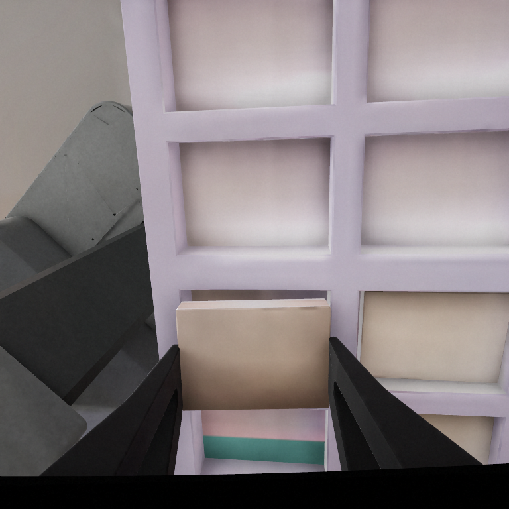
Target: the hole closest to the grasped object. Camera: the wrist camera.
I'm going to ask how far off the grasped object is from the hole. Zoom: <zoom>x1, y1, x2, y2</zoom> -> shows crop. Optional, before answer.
<zoom>80, 160, 380, 460</zoom>
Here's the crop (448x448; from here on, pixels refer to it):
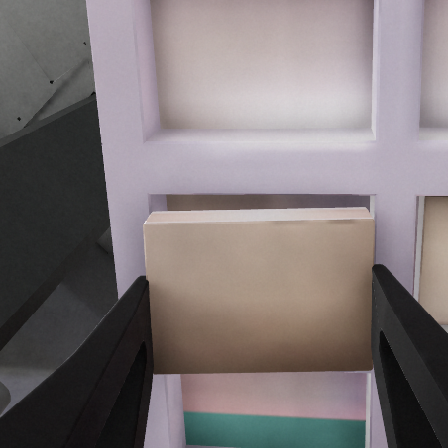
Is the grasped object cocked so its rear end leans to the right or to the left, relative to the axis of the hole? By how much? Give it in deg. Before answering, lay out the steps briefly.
Leading end at [260, 281]
10 mm back along its center line: [260, 299]
If it were straight, that would be at [255, 303]
The difference has a component of 3.4 px to the right
At about 4.34 px/mm, that's 3.4 / 4.34 = 0.8 mm
Its rear end leans asin(0.8 / 10) = 5° that way, so its leading end points to the left
Final answer: 5° right
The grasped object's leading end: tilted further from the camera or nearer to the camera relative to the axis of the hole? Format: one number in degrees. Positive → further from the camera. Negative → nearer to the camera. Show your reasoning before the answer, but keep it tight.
If it were straight, the grasped object would be seen about 30° from end-on
It's seen about 24° from end-on
Its rear end leans 30 - 24 = 6° nearer to the camera, so its leading end points further from the camera
Final answer: 6
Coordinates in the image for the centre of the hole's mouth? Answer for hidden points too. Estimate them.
[262, 269]
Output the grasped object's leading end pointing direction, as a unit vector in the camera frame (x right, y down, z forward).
[0.01, -0.17, 0.99]
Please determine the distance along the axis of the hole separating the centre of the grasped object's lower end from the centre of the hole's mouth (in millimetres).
5.5
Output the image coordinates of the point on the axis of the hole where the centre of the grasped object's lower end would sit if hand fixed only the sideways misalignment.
[260, 280]
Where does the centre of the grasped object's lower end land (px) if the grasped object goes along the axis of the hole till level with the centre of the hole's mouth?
[262, 270]
